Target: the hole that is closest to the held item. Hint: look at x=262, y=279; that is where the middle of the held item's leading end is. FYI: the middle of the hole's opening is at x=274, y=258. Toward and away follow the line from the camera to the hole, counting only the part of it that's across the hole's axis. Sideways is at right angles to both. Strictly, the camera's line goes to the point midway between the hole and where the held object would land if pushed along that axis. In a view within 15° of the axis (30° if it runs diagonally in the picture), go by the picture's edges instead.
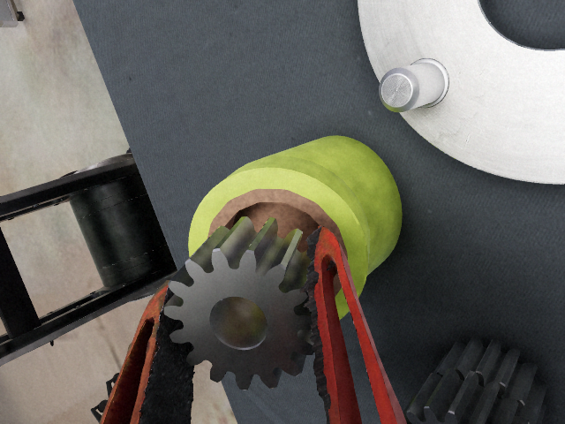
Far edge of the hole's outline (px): x=250, y=302
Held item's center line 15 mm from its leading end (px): x=249, y=303
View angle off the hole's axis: 27.7°
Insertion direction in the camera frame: [0.21, -0.32, 0.92]
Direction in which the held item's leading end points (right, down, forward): [0.20, -0.32, 0.93]
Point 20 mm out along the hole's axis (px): x=260, y=283
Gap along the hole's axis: 26.1 mm
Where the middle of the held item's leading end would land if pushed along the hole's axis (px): x=280, y=247
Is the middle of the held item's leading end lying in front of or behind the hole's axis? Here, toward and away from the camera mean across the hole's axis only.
In front
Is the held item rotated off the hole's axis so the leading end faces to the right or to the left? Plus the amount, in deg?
0.4° left
